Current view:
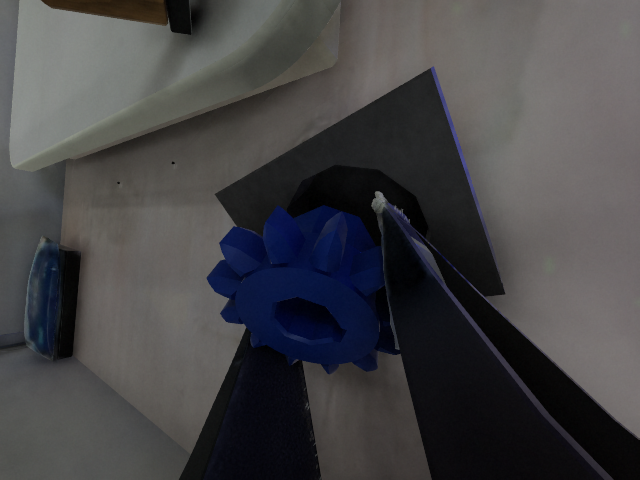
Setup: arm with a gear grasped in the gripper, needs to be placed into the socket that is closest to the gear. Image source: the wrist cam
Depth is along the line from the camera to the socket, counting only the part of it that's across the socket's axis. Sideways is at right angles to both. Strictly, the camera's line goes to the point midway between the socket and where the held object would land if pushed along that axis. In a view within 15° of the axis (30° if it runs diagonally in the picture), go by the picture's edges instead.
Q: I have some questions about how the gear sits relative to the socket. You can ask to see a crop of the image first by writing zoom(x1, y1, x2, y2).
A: zoom(180, 50, 510, 380)
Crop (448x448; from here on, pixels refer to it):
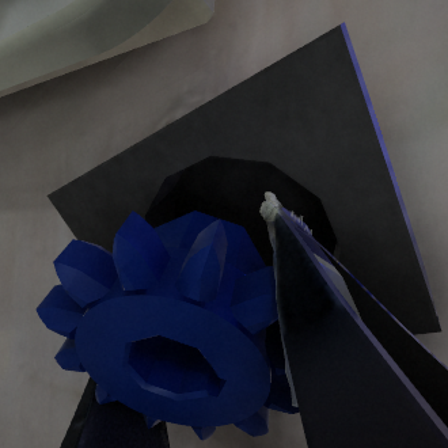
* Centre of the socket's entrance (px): (233, 253)
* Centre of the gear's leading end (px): (203, 263)
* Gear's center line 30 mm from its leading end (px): (168, 370)
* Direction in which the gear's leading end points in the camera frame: [0.23, -0.59, 0.78]
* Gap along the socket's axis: 4.1 mm
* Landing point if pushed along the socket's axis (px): (209, 254)

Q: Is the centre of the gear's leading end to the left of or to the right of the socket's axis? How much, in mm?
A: Left, 4.8 mm

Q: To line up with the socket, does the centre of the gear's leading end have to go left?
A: No

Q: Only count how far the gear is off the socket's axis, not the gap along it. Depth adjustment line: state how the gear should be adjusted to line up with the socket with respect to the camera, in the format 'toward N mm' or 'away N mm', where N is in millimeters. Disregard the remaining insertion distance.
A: toward 3.6 mm

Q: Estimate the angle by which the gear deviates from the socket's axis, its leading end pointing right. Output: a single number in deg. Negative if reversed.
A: -8.3

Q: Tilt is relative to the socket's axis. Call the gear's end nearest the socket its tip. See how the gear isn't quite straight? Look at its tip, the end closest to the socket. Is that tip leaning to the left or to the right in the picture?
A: Left
